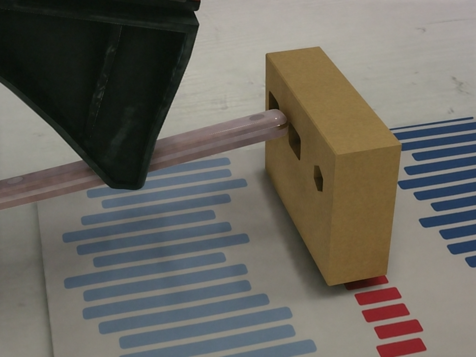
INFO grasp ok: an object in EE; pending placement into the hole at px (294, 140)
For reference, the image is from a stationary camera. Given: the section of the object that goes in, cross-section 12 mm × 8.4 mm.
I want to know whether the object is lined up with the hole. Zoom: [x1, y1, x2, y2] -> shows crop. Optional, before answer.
[150, 30, 340, 220]
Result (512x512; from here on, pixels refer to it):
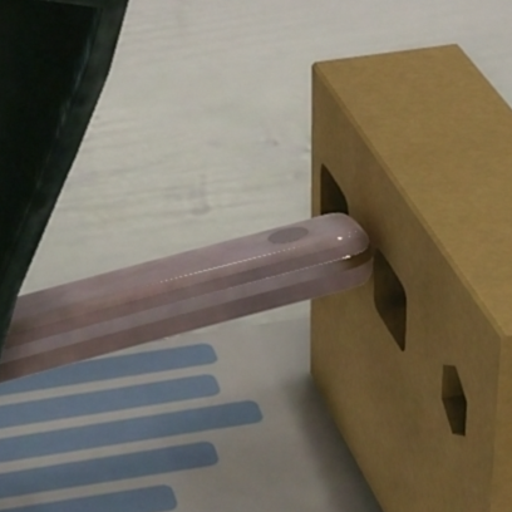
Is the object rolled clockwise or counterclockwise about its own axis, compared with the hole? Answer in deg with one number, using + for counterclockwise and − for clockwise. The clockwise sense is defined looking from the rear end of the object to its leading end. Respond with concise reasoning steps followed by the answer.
Across its leading end, its midline runs from (365, 220) to (374, 265)
Matched to the hole, that would run from (367, 222) to (373, 263)
So it's rolled about 13° counterclockwise
Answer: 13
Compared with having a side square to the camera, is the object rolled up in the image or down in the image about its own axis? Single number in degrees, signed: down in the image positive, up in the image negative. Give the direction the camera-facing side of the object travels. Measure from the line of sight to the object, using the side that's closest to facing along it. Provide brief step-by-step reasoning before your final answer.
Across its leading end, its midline runs from (365, 220) to (374, 265)
Square to the camera, that would run from (363, 219) to (376, 266)
So it's rolled about 20° down in the image
Answer: 20
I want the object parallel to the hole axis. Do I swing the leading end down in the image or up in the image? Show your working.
Leading end at (370, 243)
30 mm back along its center line: (163, 297)
If it were straight, that would be at (161, 273)
The difference has a component of 23.5 px down in the image
At about 7.26 px/mm, that's 23.5 / 7.26 = 3.2 mm
Its rear end leans asin(3.2 / 30) = 6° that way, so its leading end points up in the image
Answer: Down
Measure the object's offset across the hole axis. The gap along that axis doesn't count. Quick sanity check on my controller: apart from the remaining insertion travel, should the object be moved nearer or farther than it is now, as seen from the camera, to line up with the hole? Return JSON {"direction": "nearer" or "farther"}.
{"direction": "nearer"}
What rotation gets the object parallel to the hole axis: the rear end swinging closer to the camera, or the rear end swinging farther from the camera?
Closer
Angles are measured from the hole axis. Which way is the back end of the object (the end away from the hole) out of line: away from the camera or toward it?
Away from the camera
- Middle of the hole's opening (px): (389, 298)
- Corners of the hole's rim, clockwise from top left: (374, 241), (407, 291), (405, 357), (373, 305)
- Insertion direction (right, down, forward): [0.97, -0.16, 0.21]
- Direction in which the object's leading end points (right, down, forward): [0.96, -0.26, 0.09]
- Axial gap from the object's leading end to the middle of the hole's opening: 0.3 mm
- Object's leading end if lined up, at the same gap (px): (388, 299)
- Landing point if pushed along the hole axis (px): (371, 242)
